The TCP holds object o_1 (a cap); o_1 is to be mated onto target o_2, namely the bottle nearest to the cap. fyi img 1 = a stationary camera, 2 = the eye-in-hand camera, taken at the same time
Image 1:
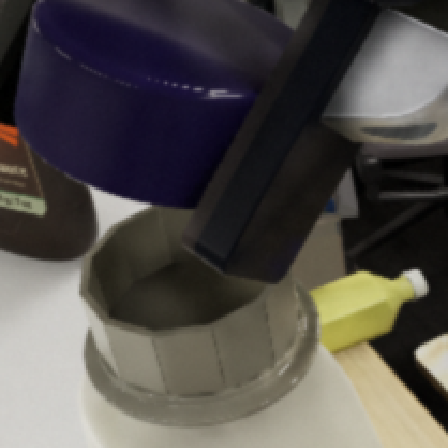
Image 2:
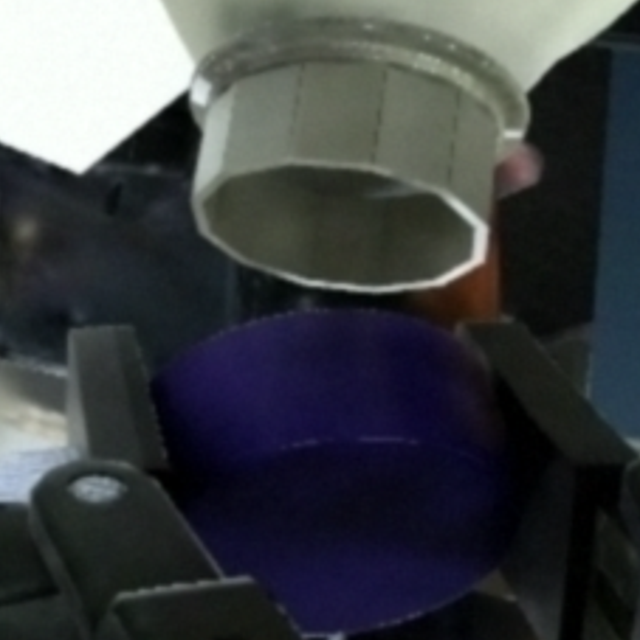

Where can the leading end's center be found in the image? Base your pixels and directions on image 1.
(150, 134)
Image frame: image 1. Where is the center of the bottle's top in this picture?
(182, 260)
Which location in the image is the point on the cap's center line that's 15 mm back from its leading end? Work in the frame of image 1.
(172, 40)
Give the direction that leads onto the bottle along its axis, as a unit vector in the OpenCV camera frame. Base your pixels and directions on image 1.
[0.25, 0.75, 0.61]
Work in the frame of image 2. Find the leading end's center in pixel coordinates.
(304, 420)
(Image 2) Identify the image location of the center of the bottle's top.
(336, 230)
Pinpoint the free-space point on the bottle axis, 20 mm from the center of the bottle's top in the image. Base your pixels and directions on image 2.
(313, 384)
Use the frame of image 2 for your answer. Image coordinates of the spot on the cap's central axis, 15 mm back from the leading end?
(327, 535)
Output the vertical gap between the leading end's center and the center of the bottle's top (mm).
24.4 mm
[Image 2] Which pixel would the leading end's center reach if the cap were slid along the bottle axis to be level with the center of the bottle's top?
(332, 229)
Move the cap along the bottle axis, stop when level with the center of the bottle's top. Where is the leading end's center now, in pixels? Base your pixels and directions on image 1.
(181, 259)
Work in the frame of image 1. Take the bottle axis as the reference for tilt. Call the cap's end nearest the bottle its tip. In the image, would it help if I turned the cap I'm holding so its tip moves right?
Yes
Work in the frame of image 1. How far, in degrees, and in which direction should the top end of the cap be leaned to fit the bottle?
24° to the left
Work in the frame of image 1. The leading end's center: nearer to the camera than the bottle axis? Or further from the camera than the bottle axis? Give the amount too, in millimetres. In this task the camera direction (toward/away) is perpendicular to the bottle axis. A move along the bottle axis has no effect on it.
further, 0.4 mm
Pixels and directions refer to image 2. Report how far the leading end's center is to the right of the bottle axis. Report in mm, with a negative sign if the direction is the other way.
-0.4
